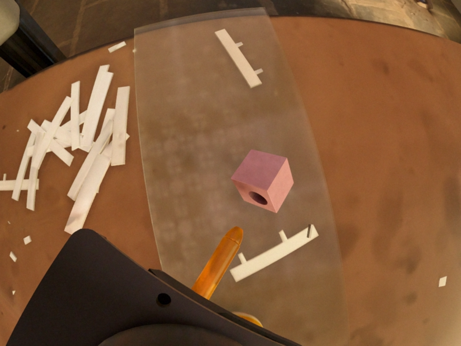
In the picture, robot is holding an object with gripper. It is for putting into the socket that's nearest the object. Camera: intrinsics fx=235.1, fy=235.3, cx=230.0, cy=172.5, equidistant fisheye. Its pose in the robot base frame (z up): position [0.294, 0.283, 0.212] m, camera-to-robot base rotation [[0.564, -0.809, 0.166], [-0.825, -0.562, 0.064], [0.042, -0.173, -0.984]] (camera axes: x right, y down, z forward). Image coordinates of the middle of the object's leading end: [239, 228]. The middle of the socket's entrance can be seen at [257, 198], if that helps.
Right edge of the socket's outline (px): [267, 204]
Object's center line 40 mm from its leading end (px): [210, 277]
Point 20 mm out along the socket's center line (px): [243, 220]
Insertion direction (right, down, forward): [0.54, -0.75, 0.38]
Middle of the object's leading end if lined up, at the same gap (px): [238, 228]
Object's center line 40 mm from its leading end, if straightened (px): [207, 275]
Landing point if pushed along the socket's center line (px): [258, 198]
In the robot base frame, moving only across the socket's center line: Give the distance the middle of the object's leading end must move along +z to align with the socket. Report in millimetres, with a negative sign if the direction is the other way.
-0.2
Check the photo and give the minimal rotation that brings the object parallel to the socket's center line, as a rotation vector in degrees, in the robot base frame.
[-1, -4, -3]
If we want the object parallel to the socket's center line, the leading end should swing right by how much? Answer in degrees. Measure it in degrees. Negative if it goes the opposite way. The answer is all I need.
3
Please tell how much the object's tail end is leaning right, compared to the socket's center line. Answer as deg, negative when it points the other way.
3
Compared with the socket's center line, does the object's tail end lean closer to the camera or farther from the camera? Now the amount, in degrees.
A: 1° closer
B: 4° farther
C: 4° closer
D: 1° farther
C
